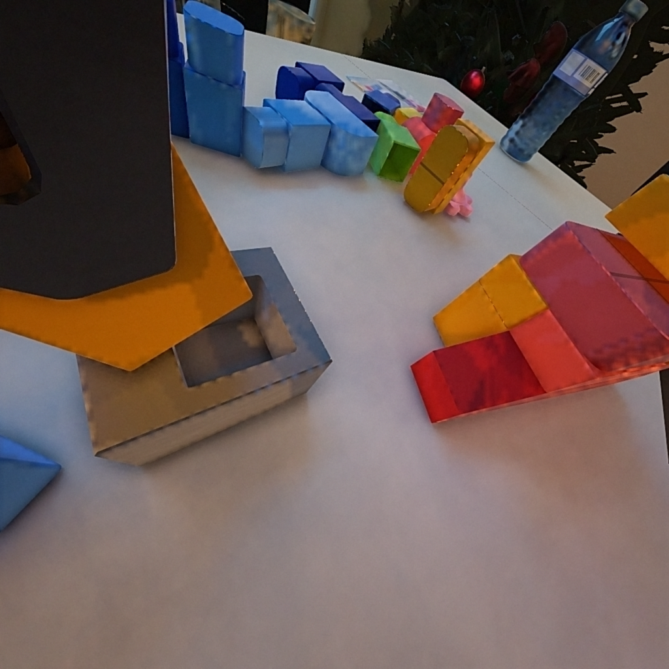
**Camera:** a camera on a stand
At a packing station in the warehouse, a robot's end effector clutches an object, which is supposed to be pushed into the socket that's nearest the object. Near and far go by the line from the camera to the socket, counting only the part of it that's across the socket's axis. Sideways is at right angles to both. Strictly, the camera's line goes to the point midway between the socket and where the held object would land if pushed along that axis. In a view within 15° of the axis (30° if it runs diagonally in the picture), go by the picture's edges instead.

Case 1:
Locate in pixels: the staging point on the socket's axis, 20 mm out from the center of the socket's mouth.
[229, 278]

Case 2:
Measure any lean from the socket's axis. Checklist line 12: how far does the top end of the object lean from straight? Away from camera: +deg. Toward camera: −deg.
-2.6°

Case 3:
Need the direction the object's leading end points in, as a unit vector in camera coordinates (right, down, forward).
[-0.03, 0.37, 0.93]

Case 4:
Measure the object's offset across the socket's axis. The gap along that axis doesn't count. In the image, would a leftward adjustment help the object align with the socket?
No

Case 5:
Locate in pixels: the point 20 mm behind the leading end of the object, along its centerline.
[98, 223]

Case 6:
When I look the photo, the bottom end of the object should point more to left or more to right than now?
left

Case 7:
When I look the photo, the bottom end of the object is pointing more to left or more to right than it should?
right

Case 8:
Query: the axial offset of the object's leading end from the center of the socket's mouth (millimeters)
13 mm

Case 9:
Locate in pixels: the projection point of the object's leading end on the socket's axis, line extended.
[229, 297]

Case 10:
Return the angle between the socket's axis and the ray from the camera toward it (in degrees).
31.6°

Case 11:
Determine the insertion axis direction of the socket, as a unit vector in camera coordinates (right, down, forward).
[-0.34, 0.49, 0.81]

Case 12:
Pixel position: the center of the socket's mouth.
[229, 322]

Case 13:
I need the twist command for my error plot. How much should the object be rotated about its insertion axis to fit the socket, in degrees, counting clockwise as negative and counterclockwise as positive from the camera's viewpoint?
-9.9°

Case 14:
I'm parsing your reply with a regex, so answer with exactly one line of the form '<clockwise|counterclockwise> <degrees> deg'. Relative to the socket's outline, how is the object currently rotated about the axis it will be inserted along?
counterclockwise 9.9 deg

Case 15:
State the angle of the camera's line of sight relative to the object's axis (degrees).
44.0°

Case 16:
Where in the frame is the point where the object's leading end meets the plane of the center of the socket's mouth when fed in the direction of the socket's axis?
[175, 314]

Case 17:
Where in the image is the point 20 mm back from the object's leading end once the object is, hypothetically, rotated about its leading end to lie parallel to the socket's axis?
[146, 216]

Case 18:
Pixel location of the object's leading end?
[167, 286]

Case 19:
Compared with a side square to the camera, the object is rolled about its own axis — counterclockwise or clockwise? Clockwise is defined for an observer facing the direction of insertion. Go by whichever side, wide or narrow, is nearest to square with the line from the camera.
Clockwise
